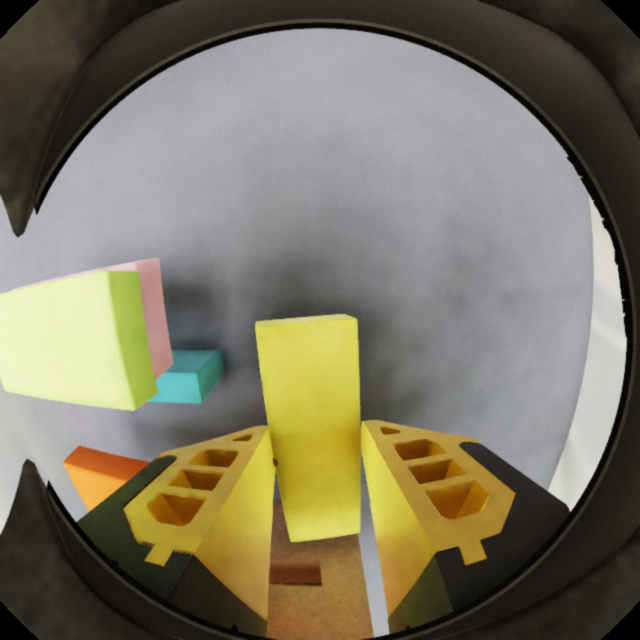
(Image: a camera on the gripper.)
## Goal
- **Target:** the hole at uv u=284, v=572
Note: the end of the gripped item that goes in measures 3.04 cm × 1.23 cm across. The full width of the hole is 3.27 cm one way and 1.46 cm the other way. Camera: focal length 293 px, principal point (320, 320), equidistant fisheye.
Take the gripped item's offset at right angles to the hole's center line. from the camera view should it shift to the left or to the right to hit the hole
to the left
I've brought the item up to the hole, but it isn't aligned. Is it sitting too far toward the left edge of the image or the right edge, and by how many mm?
The right edge, 19.8 mm
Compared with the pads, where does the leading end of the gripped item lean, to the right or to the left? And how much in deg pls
0°
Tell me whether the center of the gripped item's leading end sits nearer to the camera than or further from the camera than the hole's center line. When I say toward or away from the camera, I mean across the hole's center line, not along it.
further
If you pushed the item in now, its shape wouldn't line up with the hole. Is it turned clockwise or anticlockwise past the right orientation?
It's turned anticlockwise past it.
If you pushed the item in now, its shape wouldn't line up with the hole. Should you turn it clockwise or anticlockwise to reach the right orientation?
Turn it clockwise.
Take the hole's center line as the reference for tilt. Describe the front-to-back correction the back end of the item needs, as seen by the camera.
Leaning toward the camera
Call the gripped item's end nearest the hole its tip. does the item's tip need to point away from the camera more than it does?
yes
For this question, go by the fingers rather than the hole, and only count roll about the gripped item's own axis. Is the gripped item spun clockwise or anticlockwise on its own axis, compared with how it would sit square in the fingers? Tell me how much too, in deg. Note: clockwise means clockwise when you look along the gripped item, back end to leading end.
9° anticlockwise
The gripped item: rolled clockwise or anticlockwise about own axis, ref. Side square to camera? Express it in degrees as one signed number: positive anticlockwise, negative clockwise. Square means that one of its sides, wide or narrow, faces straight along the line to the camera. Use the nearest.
6
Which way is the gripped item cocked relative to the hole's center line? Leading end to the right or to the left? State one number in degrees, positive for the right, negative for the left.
0
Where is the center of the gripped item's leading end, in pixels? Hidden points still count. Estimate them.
(323, 530)
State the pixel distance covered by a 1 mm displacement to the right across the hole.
2.3
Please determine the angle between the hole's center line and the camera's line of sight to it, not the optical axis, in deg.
30
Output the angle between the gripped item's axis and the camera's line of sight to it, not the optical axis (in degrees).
40
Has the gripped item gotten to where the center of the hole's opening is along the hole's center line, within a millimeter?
no
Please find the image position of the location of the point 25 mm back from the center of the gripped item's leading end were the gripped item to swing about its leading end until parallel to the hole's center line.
(320, 494)
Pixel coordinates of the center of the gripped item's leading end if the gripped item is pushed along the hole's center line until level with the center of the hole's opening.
(324, 549)
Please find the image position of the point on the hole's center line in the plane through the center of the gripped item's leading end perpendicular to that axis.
(279, 555)
